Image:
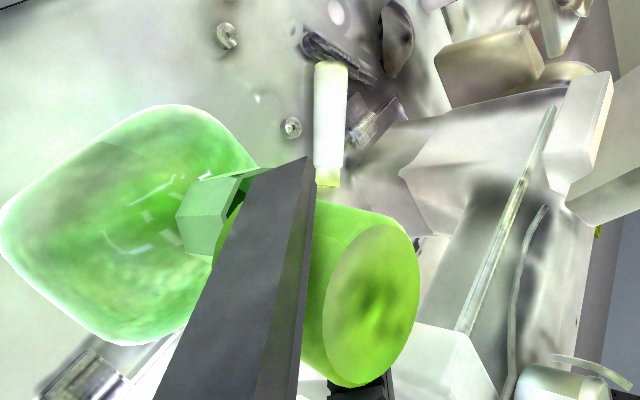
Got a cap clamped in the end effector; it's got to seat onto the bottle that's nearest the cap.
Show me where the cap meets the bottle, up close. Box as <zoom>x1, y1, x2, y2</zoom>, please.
<zoom>70, 80, 390, 400</zoom>
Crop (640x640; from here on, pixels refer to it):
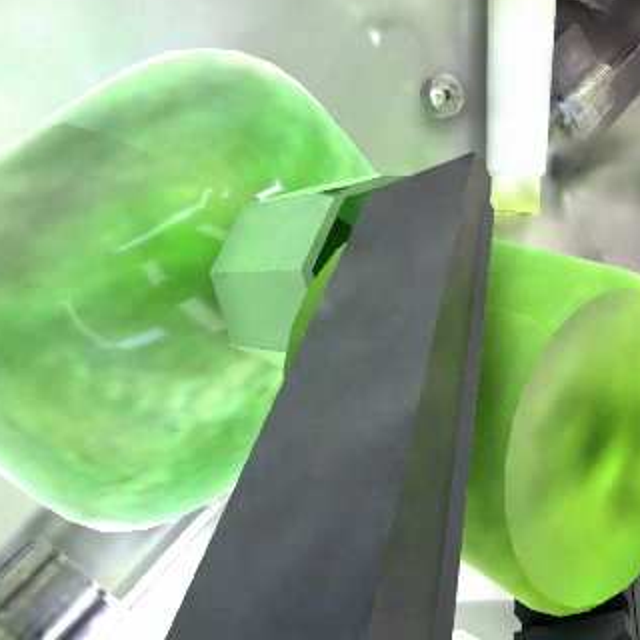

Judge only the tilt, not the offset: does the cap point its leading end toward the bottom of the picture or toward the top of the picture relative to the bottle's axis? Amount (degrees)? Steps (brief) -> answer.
Leading end at (410, 355)
30 mm back along its center line: (595, 411)
If it were straight, that would be at (591, 378)
The difference has a component of 33.4 px toward the bottom of the picture
At about 10.29 px/mm, that's 33.4 / 10.29 = 3.2 mm
Its rear end leans asin(3.2 / 30) = 6° that way, so its leading end points toward the top of the picture
=> 6° up

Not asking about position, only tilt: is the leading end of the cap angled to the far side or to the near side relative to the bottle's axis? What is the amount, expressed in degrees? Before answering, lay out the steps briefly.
If it were straight, the cap would be seen about 37° from end-on
It's seen about 40° from end-on
Its rear end leans 40 - 37 = 3° to the far side, so its leading end points to the near side
=> 3° to the near side

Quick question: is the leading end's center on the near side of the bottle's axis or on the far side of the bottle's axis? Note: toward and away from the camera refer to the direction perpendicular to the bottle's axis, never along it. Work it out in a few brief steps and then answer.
Leading end at (410, 355), bottle at (403, 277)
Gap along the axis ≈ 7.4 mm
Pushed straight on, it lands at (377, 351)
Its miss has a component of 20.3 px to the near side
Scale that way ≈ 6.05 px/mm
Offset = 20.3 / 6.05 = 3.4 mm
=> near side

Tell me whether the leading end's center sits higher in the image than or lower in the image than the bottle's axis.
lower

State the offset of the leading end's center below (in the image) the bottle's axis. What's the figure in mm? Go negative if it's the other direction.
10.3

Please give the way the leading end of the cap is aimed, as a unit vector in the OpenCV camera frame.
[-0.70, -0.07, 0.71]
